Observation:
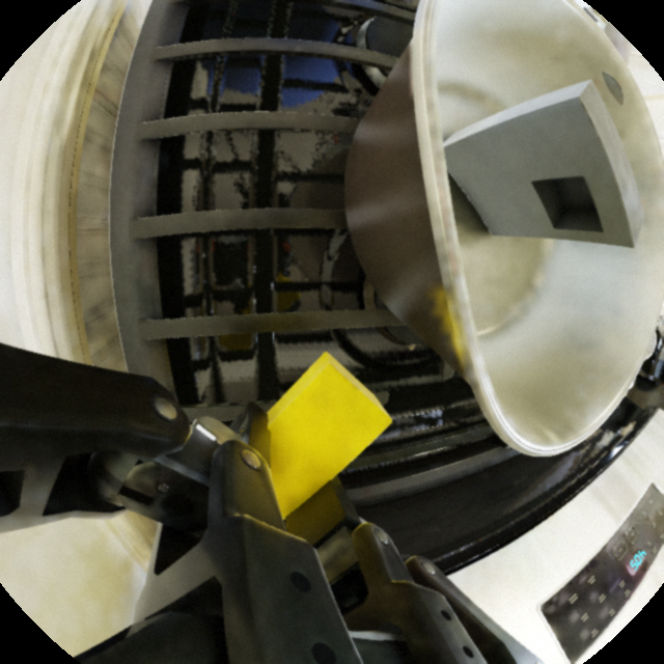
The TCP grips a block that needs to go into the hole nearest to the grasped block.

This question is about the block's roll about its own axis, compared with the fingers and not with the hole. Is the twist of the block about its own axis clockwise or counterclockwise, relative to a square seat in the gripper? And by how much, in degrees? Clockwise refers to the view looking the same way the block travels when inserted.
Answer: counterclockwise, 7°
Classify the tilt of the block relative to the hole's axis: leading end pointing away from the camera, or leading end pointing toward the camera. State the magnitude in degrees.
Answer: away, 3°
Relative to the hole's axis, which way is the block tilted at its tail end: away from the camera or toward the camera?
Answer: toward
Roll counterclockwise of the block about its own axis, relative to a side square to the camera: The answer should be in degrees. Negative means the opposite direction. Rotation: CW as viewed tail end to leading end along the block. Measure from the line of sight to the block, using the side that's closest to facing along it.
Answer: -15
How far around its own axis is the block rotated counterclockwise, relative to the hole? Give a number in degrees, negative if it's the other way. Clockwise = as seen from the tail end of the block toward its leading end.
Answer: 16
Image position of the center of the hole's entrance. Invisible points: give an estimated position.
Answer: (567, 205)
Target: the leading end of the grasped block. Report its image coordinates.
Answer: (356, 382)
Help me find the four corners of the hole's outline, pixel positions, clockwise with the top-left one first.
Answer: (530, 181), (583, 175), (603, 232), (554, 228)
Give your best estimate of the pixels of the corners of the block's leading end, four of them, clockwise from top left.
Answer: (325, 350), (375, 395), (394, 421), (329, 363)
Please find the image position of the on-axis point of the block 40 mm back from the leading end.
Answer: (276, 461)
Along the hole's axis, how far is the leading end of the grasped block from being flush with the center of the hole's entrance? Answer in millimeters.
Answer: 112 mm
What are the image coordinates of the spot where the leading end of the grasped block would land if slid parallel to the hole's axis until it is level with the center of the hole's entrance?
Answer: (535, 175)
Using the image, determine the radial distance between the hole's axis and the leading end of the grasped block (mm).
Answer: 19 mm
